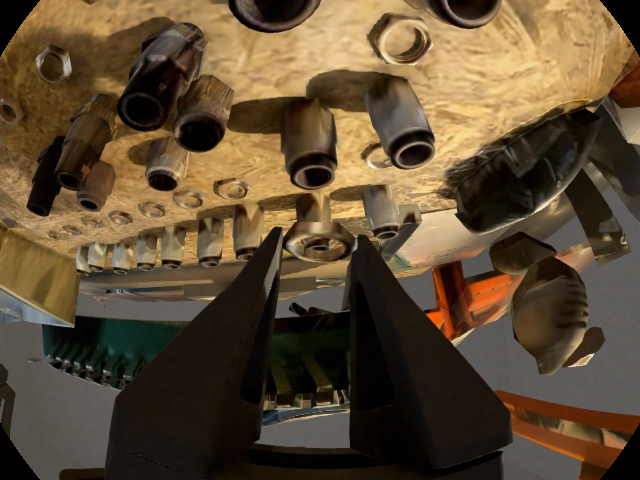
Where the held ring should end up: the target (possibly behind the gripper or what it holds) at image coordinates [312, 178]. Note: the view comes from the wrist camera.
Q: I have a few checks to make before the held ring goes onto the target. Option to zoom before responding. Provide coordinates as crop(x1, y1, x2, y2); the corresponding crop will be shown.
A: crop(200, 100, 400, 300)
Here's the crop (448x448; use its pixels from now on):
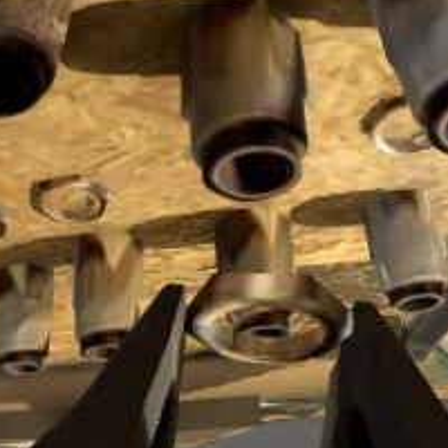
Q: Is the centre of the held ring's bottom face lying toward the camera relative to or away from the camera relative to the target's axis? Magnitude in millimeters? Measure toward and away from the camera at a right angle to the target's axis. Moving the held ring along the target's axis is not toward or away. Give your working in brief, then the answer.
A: Leading end at [267, 313], target at [252, 175]
Gap along the axis ≈ 34.2 mm
Pushed straight on, it lands at [251, 148]
Its miss has a component of 26.5 px toward the camera
Scale that way ≈ 2.86 px/mm
Offset = 26.5 / 2.86 = 9.3 mm
So: Toward, 9.3 mm
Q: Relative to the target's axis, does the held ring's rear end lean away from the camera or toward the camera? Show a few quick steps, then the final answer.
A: Leading end at [267, 313]
10 mm back along its center line: [264, 368]
If it were straight, that would be at [273, 370]
The difference has a component of 2.0 px toward the camera
At about 1.56 px/mm, that's 2.0 / 1.56 = 1.3 mm
Its rear end leans asin(1.3 / 10) = 7° that way, so its leading end points away from the camera
So: Toward
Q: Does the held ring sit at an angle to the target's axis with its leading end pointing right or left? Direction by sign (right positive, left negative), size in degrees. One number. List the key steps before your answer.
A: Leading end at [267, 313]
10 mm back along its center line: [264, 368]
If it were straight, that would be at [273, 370]
The difference has a component of 8.9 px left
At about 6.2 px/mm, that's 8.9 / 6.2 = 1.4 mm
Its rear end leans asin(1.4 / 10) = 8° that way, so its leading end points right
So: 8
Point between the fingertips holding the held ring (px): [266, 317]
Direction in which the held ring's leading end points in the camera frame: [0.05, -0.89, 0.46]
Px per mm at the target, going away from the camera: 2.7
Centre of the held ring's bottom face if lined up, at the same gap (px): [268, 330]
